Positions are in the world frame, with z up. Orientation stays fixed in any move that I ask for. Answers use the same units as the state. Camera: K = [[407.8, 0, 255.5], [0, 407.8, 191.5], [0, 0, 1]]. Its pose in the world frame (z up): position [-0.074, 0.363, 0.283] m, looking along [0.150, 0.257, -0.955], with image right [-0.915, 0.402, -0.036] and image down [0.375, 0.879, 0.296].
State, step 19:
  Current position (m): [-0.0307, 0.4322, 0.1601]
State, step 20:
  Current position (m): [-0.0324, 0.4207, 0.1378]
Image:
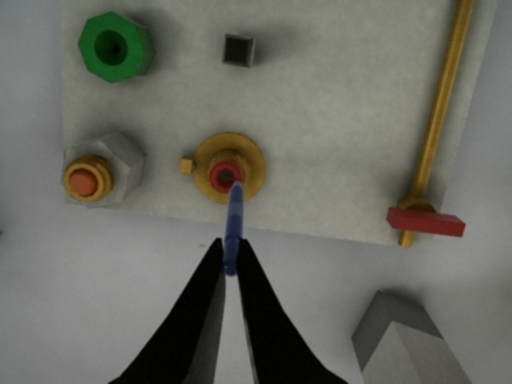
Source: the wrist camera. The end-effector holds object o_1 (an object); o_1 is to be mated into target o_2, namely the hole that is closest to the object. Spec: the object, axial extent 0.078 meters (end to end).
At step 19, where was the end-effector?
[-0.0307, 0.4322, 0.1601]
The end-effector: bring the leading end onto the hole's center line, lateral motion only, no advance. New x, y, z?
[-0.0273, 0.4157, 0.1378]
